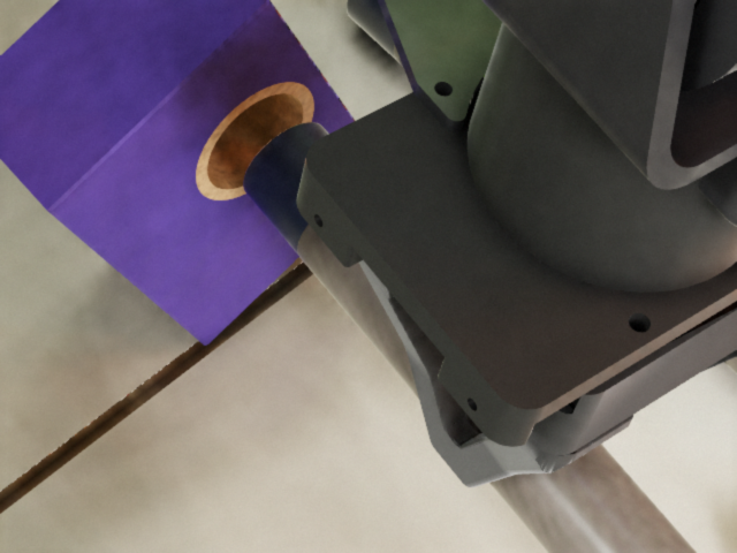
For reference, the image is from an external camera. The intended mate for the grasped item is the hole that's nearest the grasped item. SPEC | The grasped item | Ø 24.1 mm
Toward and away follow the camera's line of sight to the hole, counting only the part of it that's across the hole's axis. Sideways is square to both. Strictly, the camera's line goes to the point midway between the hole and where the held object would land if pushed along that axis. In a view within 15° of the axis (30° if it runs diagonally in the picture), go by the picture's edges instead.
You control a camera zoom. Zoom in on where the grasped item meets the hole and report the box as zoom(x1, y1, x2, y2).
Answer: zoom(160, 30, 380, 250)
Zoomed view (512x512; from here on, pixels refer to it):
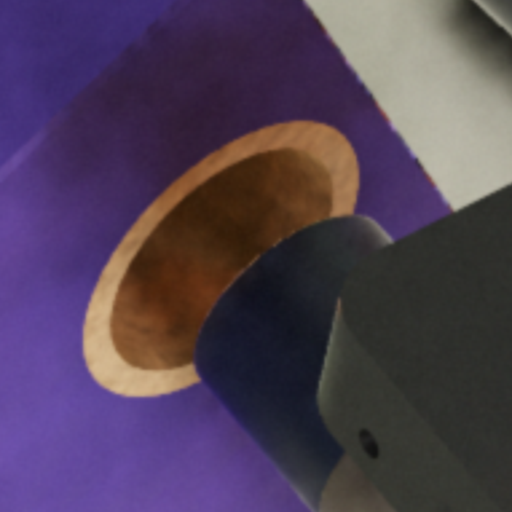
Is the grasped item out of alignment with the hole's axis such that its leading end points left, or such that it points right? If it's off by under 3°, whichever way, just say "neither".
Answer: Right
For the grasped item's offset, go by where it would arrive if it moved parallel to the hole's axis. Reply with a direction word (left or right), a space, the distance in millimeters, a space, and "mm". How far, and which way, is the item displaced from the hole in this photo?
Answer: right 1.9 mm
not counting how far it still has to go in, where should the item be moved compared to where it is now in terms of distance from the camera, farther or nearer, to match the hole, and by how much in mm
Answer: nearer, 2.5 mm
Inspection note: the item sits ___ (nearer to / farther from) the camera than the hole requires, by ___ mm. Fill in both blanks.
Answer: Farther from, 2.5 mm
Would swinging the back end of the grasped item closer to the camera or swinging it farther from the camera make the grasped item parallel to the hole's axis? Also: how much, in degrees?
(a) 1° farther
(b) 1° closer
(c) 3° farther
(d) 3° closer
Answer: d
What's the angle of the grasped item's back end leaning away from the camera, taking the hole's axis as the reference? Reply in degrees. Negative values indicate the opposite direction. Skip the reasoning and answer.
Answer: 3
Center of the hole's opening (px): [222, 261]
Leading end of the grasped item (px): [287, 299]
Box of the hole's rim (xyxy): [110, 148, 333, 370]
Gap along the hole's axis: 7.1 mm
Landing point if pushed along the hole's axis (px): [244, 256]
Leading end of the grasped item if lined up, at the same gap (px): [265, 304]
